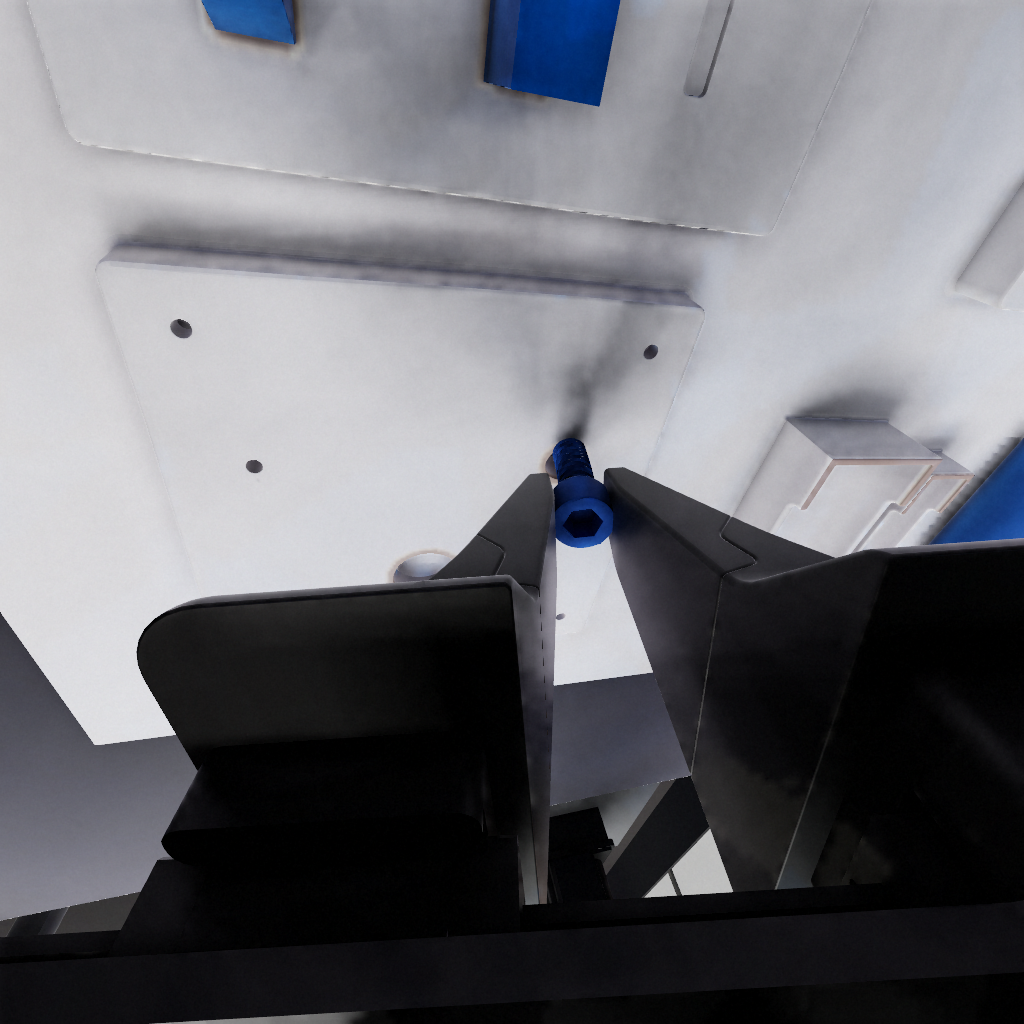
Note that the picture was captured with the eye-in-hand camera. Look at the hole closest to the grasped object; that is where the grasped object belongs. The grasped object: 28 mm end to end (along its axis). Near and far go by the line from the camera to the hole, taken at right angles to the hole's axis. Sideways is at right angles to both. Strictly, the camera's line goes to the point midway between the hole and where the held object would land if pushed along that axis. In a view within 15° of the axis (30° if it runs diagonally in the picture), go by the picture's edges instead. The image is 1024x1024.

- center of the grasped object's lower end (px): (569, 451)
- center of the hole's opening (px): (562, 464)
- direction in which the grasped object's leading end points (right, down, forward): [-0.01, -0.59, 0.81]
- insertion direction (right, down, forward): [-0.23, -0.65, 0.72]
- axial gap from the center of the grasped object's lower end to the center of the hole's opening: 2.2 mm
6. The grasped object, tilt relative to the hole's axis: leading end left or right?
right
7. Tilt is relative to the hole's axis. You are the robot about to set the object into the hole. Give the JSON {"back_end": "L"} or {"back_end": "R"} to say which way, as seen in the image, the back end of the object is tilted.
{"back_end": "L"}
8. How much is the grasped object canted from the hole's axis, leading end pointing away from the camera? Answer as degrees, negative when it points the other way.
11
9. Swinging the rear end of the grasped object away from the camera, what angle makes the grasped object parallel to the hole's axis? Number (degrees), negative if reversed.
11
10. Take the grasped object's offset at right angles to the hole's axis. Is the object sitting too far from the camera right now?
No
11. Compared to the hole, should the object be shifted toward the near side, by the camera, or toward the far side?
Toward the far side, 4.4 mm.
